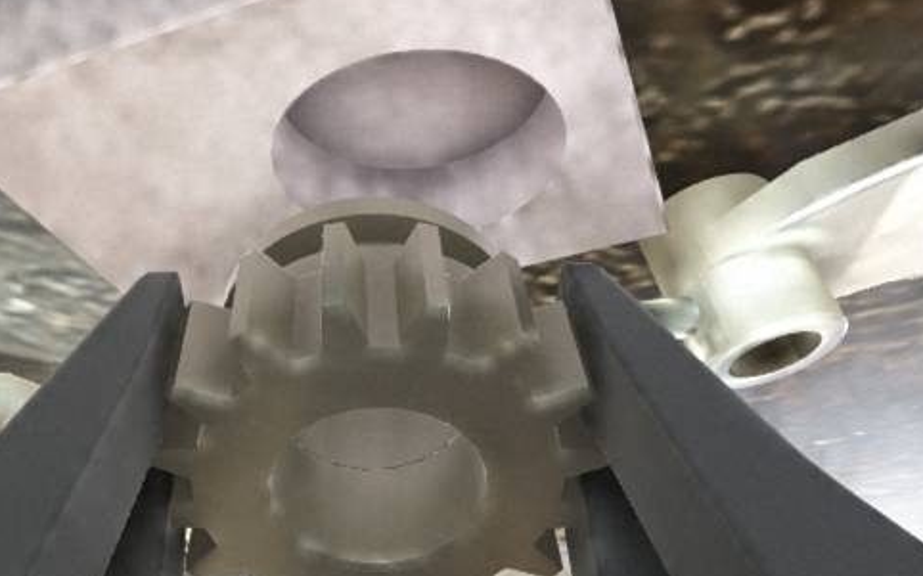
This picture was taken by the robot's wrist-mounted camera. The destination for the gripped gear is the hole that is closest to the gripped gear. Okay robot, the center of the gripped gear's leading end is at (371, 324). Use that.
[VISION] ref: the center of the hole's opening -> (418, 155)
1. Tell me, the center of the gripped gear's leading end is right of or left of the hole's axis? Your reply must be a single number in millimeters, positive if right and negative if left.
-5.9

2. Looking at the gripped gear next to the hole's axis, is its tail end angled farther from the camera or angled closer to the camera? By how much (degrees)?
21.9° closer

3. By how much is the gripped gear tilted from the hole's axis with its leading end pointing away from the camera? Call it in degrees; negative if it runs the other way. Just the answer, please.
+21.9

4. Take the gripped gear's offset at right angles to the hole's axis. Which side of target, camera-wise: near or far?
Far.

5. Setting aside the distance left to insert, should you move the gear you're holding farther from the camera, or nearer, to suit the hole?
Nearer

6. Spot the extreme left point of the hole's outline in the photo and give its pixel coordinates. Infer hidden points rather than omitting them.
(272, 164)

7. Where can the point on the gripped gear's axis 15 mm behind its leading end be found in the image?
(375, 429)

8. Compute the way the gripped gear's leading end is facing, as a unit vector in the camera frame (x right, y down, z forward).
[-0.02, -0.54, 0.84]
